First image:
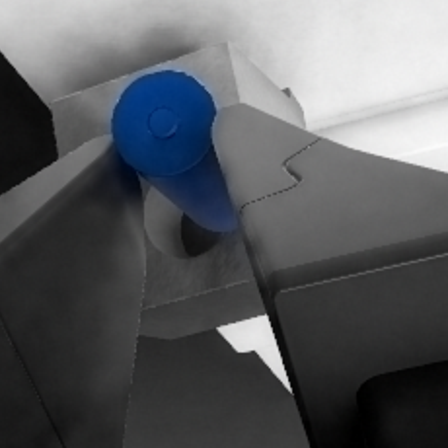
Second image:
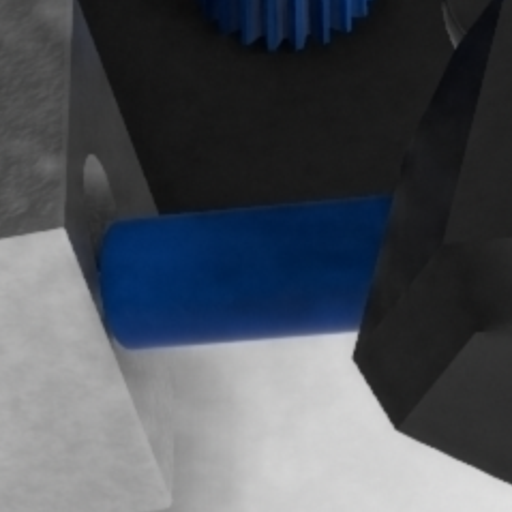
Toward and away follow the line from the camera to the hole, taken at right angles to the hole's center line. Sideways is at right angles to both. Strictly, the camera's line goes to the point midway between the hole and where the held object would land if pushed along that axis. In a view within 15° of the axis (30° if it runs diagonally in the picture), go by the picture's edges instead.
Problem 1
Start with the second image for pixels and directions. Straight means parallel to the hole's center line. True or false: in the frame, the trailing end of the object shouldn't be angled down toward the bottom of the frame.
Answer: True
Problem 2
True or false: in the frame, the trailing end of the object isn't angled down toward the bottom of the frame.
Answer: False
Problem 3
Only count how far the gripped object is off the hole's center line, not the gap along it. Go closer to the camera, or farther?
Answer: Farther.
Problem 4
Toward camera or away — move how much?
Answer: 5.1 mm away from the camera.
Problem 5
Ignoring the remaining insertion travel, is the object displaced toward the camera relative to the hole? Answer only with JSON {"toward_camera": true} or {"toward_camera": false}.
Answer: {"toward_camera": true}
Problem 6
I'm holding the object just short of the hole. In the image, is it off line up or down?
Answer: down
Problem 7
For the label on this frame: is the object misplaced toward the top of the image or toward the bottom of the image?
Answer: Bottom
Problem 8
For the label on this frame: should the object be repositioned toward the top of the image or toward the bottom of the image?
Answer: Top
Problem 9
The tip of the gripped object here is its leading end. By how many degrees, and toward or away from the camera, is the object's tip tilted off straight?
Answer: 11 degrees, away from the camera.
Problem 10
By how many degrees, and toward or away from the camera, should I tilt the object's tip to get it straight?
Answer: 11 degrees, toward the camera.
